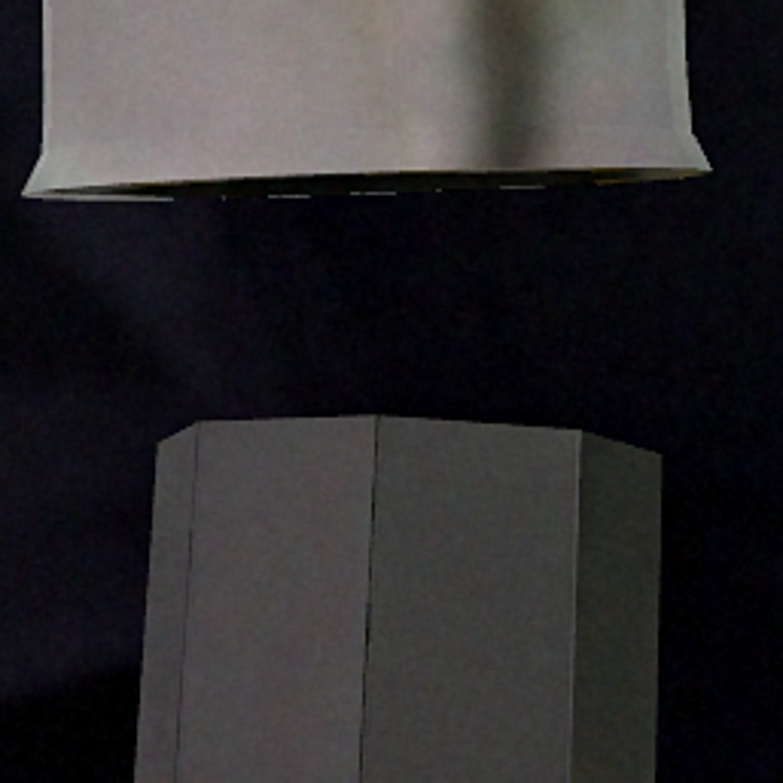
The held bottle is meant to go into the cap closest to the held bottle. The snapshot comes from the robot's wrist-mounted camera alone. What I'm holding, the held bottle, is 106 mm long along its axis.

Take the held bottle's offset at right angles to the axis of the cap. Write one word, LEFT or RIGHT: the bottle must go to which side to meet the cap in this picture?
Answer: LEFT
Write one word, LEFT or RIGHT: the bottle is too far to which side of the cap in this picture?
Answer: RIGHT
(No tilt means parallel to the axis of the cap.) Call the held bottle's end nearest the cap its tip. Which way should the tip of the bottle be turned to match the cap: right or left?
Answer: Left
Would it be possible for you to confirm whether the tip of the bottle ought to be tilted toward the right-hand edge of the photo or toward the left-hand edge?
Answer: It ought to be tilted toward the left-hand edge.
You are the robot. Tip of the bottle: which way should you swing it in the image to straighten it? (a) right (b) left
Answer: b
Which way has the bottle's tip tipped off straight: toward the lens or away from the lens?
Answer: Away from the lens, by 11°.
